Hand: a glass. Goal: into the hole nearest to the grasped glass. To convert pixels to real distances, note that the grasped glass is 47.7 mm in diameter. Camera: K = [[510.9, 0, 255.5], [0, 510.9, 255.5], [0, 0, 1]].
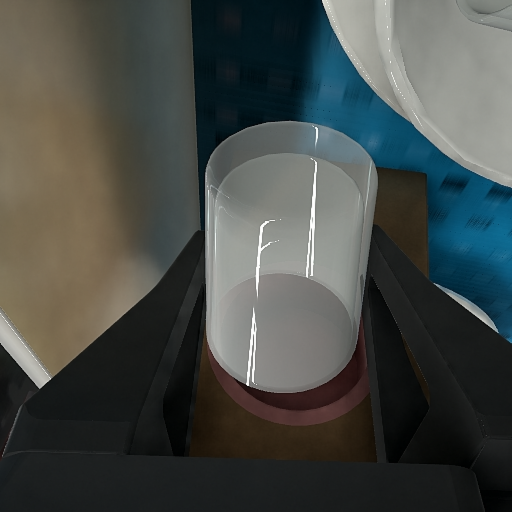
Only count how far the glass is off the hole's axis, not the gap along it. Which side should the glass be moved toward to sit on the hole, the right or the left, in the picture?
right

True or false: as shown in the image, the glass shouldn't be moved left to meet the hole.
True

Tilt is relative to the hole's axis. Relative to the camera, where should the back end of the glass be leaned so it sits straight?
Toward the camera
